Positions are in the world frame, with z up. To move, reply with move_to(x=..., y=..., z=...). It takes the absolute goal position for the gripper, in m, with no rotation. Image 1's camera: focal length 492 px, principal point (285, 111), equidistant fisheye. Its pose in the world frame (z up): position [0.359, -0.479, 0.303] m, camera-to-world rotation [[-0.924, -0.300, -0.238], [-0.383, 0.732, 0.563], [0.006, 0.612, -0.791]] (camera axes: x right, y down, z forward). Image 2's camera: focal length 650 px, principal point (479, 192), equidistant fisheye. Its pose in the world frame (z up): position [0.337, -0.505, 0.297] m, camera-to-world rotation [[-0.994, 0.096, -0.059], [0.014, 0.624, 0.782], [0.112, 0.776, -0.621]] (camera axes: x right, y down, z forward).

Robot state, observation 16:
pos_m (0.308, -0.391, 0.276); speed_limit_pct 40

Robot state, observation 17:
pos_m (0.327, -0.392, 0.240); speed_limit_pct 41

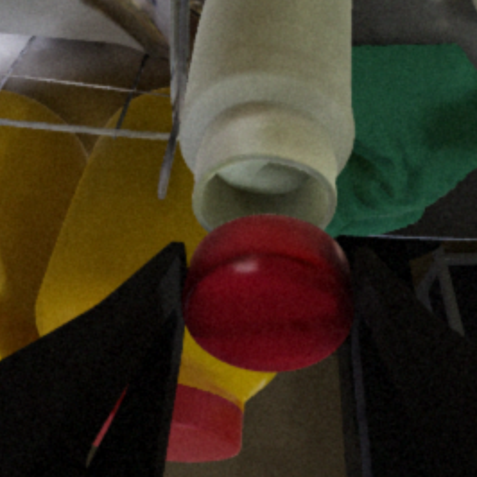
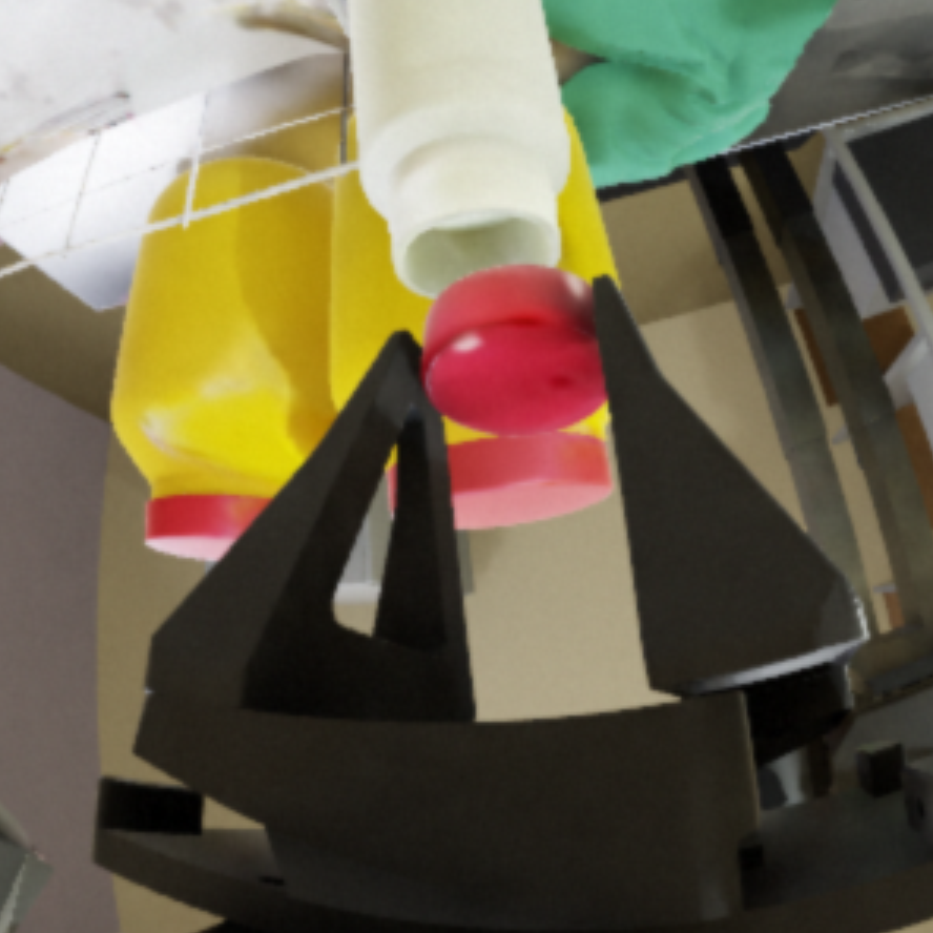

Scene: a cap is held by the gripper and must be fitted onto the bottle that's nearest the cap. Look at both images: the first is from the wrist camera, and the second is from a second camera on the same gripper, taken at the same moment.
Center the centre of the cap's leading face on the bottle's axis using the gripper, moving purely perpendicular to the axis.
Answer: move_to(x=0.334, y=-0.406, z=0.240)
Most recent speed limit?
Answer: 41%
